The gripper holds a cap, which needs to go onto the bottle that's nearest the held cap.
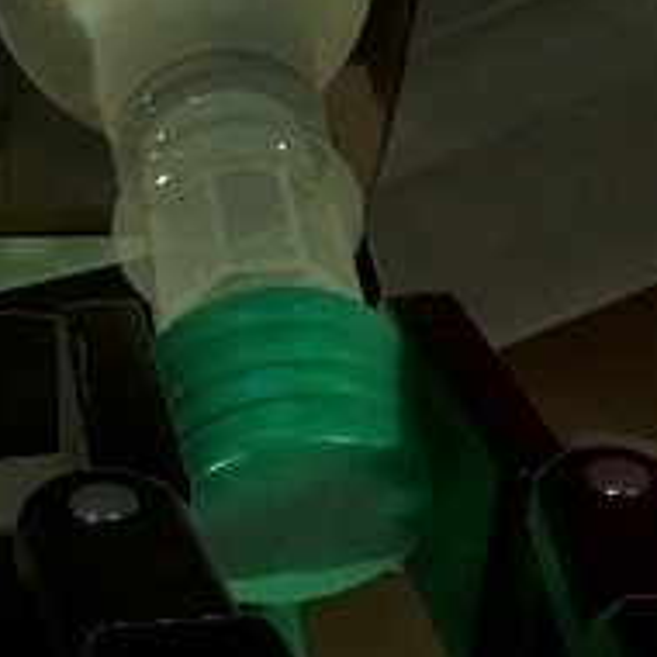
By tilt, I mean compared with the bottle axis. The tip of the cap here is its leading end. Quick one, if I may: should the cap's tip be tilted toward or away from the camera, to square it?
Away
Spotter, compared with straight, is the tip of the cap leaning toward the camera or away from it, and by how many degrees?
Toward the camera, 7°
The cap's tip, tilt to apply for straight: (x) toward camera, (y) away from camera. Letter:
y
